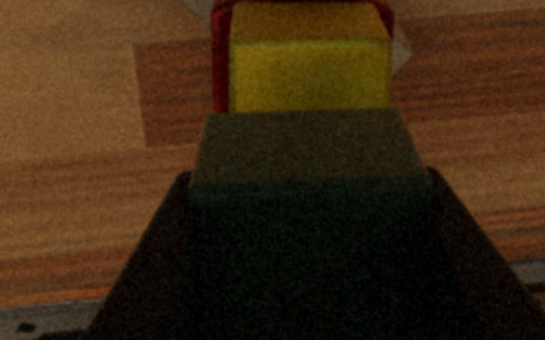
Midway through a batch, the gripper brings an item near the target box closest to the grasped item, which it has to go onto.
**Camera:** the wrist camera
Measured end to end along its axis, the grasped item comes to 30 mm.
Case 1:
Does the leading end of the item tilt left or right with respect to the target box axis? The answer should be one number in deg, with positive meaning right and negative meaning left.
0
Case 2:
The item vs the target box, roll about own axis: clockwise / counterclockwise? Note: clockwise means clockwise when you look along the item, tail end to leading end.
Counterclockwise
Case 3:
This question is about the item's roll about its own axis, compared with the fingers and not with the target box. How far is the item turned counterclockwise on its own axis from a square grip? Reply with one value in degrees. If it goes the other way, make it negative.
1
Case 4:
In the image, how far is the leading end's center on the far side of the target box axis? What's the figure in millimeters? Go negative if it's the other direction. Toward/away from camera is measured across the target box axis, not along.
2
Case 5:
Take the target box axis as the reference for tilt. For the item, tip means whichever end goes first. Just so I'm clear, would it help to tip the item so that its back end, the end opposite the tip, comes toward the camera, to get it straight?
No
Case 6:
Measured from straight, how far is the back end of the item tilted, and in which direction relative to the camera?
3°, toward the camera
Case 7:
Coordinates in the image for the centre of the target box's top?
(311, 120)
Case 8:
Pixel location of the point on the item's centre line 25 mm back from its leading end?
(311, 276)
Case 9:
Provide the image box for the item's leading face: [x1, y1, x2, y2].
[203, 104, 401, 292]
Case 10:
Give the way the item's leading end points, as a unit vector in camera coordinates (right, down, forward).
[-0.07, -0.19, 0.98]
